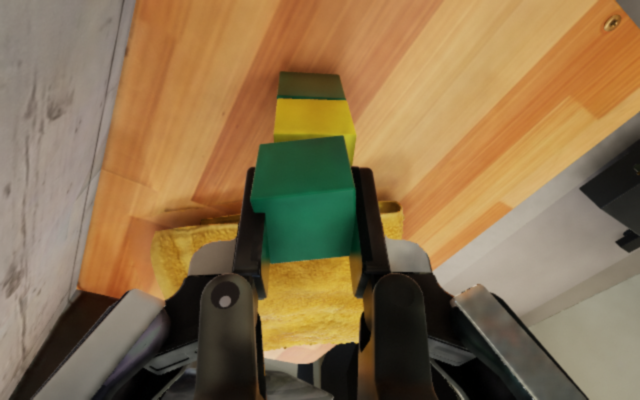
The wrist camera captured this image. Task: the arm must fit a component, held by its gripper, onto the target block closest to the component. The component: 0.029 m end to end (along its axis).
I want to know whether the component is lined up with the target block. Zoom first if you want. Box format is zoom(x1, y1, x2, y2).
zoom(200, 80, 400, 280)
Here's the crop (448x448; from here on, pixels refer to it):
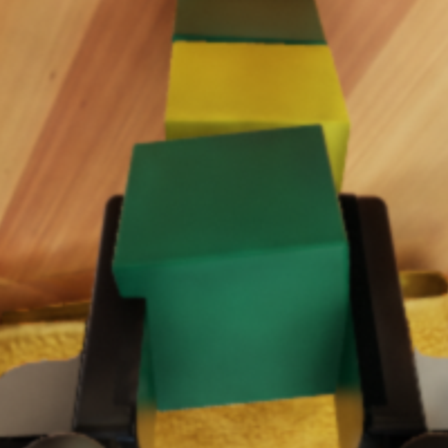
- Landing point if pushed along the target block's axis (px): (237, 199)
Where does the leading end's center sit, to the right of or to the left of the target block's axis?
Left
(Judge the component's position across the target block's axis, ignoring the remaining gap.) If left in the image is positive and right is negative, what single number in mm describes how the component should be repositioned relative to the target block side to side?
-2.9 mm
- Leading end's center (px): (238, 208)
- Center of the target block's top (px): (255, 198)
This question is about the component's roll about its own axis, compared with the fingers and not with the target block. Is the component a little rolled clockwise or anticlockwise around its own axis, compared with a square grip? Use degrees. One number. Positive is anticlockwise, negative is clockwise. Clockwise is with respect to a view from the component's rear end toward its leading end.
8
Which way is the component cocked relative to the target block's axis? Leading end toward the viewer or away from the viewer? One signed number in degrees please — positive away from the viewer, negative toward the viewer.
0
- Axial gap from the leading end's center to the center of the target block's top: 2.7 mm
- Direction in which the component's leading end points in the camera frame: [-0.05, -0.66, 0.75]
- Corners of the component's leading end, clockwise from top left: (131, 141), (322, 121), (329, 265), (166, 282)
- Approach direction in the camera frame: [-0.06, -0.66, 0.75]
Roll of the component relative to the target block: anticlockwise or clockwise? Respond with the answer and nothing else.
Anticlockwise
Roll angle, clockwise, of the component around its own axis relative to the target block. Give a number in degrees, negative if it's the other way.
-8
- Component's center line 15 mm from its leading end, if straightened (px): (240, 268)
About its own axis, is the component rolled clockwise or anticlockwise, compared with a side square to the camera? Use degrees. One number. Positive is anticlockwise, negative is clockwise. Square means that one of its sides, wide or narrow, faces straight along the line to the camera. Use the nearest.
5
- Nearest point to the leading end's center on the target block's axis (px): (255, 207)
